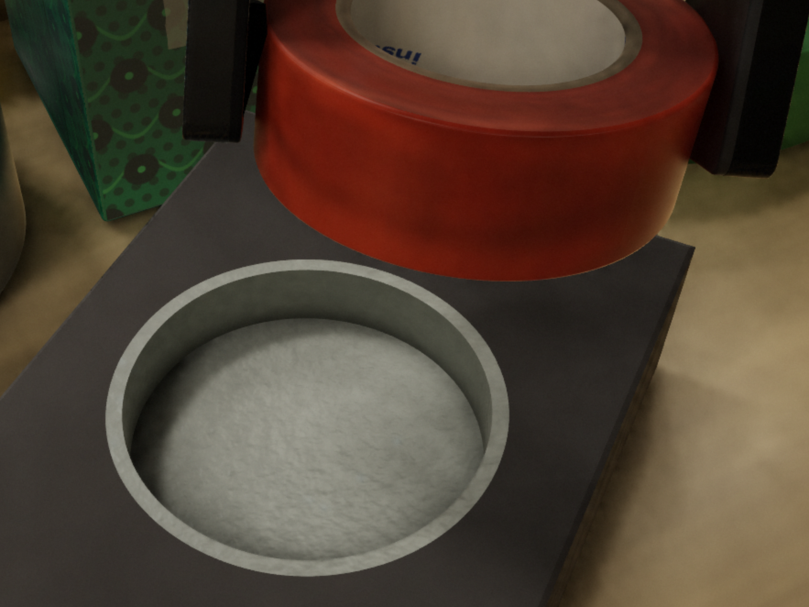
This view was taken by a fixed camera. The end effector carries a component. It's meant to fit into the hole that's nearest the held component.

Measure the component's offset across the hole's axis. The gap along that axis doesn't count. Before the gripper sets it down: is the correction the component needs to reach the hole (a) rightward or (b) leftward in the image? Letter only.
b
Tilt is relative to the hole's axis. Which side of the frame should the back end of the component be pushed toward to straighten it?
Left
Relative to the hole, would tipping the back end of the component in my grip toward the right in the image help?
No
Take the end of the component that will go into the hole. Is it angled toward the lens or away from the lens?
Toward the lens
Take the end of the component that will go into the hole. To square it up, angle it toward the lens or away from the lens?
Away from the lens
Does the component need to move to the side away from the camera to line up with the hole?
No
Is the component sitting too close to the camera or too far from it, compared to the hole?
Too far
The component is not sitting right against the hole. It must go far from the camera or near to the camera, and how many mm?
Near to the camera, by 9.7 mm.
